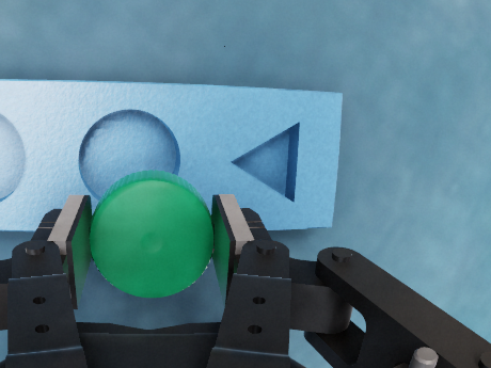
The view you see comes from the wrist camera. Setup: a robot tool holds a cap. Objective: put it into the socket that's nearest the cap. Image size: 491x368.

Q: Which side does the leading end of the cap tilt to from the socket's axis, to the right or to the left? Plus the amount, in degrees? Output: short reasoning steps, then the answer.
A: Leading end at [151, 227]
10 mm back along its center line: [151, 235]
If it were straight, that would be at [155, 236]
The difference has a component of 3.9 px to the left
At about 2.97 px/mm, that's 3.9 / 2.97 = 1.3 mm
Its back end leans asin(1.3 / 10) = 7° that way, so its leading end points to the right
Answer: 7 deg right
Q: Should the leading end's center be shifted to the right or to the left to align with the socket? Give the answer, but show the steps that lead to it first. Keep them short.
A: Leading end at [151, 227], socket at [129, 160]
Gap along the axis ≈ 32.5 mm
Pushed straight in, it lands at [141, 205]
Its miss has a component of 11.9 px to the right
Scale that way ≈ 2.38 px/mm
Offset = 11.9 / 2.38 = 5.0 mm
Answer: Left
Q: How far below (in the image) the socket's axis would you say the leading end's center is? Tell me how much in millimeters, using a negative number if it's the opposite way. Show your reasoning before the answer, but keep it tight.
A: Leading end at [151, 227], socket at [129, 160]
Gap along the axis ≈ 32.5 mm
Pushed straight in, it lands at [141, 205]
Its miss has a component of 45.5 px toward the bottom of the picture
Scale that way ≈ 2.34 px/mm
Offset = 45.5 / 2.34 = 19.4 mm
Answer: 19.4
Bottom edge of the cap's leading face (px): [151, 282]
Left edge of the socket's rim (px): [78, 161]
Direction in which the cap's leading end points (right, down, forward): [0.01, -0.09, 1.00]
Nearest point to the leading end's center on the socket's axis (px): [137, 174]
